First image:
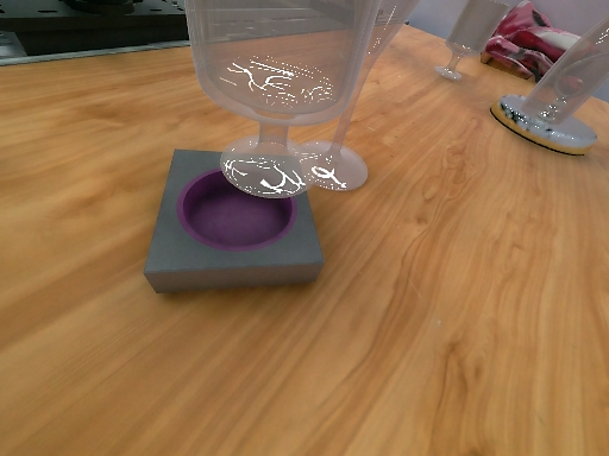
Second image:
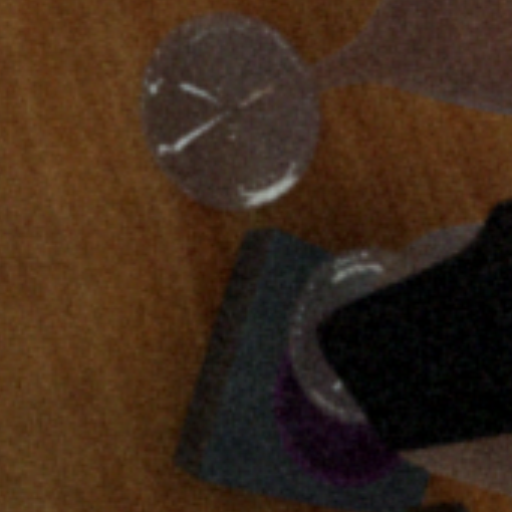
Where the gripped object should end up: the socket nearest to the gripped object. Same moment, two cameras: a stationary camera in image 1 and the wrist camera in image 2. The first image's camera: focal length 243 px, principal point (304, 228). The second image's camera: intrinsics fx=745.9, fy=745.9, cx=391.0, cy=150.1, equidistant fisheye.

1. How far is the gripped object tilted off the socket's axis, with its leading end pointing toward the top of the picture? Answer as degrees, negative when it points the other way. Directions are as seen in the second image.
+1

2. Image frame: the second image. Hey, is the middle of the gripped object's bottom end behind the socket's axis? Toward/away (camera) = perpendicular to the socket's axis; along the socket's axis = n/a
No

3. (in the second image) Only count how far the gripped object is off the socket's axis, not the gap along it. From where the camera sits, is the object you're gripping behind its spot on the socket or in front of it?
In front

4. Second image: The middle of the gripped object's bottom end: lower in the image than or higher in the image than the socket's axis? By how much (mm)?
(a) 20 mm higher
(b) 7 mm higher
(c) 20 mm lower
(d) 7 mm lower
a

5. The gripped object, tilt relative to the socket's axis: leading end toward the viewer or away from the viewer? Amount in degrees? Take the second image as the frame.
1° away
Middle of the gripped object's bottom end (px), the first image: (270, 166)
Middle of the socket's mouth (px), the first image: (240, 202)
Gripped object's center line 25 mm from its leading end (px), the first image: (274, 126)
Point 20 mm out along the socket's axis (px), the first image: (240, 176)
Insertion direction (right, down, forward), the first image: [-0.19, 0.62, 0.76]
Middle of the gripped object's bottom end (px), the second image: (364, 335)
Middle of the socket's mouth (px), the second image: (359, 393)
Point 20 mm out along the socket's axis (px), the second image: (395, 401)
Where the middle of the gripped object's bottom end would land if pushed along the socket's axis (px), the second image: (338, 331)
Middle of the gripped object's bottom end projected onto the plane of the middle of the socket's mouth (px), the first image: (269, 185)
